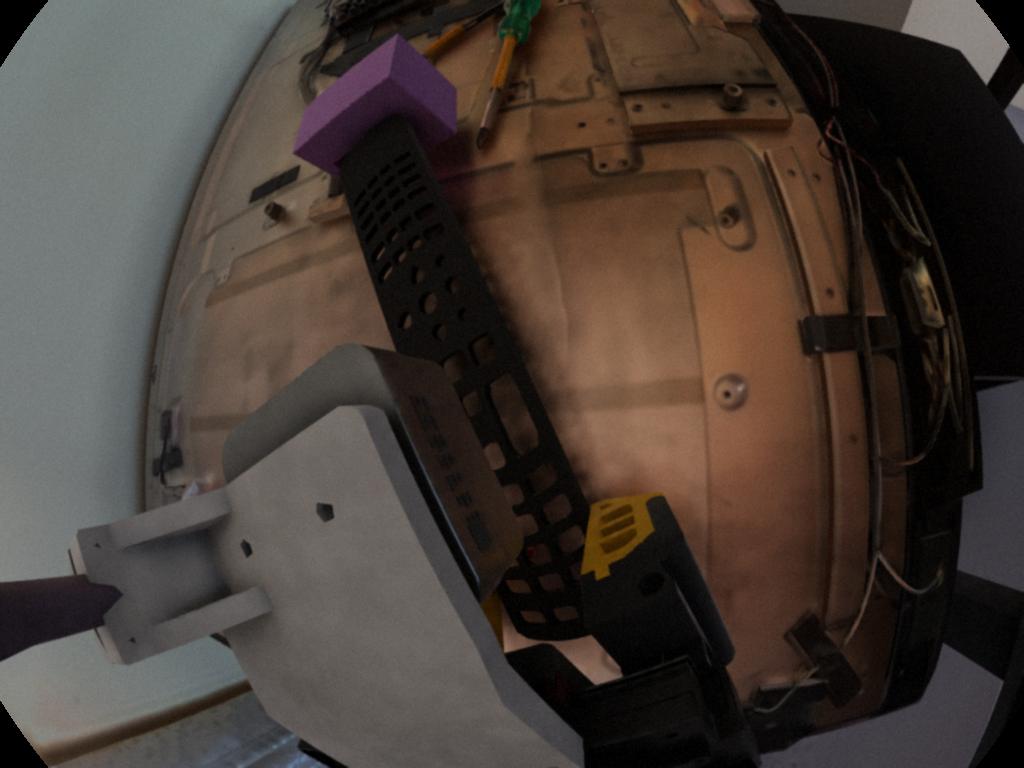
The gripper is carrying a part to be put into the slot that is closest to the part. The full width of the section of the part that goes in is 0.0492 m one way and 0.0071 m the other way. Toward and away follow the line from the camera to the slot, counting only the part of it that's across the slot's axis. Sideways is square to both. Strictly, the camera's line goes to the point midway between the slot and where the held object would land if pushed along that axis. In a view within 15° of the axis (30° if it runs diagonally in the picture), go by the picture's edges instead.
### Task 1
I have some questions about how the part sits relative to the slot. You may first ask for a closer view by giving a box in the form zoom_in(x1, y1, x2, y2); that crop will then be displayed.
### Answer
zoom_in(180, 30, 610, 460)
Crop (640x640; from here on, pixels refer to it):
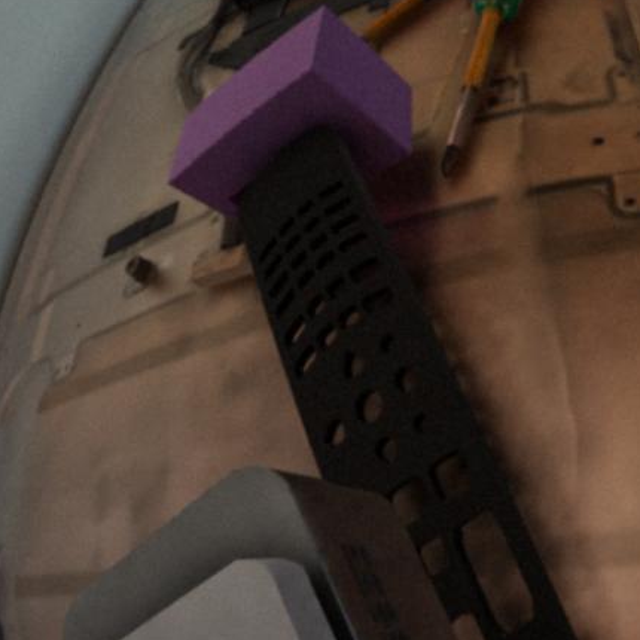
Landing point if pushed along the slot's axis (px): (281, 154)
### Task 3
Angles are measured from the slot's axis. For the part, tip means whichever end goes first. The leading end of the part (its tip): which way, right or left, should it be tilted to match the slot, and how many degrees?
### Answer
Right, 17.8°
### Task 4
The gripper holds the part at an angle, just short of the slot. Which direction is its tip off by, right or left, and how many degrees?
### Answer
Left, 17.8 degrees
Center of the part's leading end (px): (280, 160)
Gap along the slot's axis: 0.3 cm
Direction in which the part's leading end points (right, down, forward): [-0.40, -0.89, 0.19]
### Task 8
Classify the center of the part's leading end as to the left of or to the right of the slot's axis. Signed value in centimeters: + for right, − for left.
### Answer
0.1
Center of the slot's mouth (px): (275, 173)
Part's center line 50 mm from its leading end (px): (313, 248)
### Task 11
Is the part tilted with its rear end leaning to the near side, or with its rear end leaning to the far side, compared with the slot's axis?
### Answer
Near side
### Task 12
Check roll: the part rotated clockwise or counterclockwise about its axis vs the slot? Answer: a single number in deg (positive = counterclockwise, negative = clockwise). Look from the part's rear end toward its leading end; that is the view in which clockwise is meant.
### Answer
-0.1
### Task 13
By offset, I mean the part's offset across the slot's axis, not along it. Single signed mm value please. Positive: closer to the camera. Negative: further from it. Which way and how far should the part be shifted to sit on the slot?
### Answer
-11
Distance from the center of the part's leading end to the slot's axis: 1.1 cm
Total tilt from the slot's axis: 19.5 degrees
